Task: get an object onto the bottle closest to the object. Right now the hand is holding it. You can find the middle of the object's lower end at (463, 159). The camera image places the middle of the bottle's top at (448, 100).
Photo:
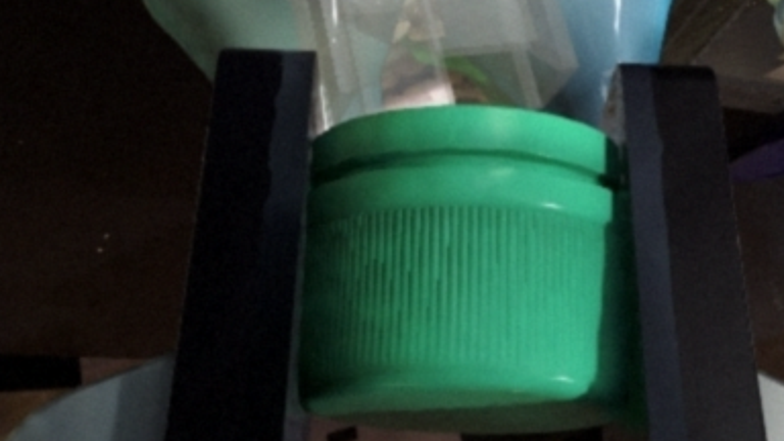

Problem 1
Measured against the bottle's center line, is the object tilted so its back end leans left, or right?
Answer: left
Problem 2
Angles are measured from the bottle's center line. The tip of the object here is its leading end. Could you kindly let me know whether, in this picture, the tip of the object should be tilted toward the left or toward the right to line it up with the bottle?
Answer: The tip should be tilted toward the left.
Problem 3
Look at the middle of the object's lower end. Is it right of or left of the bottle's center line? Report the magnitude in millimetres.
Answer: 0.0 mm
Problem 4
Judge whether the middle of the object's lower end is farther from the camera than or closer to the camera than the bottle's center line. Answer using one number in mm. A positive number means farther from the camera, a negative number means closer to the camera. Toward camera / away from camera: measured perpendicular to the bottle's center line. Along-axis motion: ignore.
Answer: 3.6
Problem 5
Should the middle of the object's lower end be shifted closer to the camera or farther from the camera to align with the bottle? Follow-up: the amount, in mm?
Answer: 3.6 mm closer
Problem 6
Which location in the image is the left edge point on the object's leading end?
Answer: (308, 161)
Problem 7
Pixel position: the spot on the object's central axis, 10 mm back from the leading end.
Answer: (463, 287)
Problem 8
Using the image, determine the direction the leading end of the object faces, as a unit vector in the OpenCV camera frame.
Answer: [0.03, -0.89, 0.46]
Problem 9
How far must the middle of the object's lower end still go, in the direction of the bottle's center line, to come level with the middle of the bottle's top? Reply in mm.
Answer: 3.7 mm
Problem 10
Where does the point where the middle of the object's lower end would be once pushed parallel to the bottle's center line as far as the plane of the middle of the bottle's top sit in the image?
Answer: (452, 115)
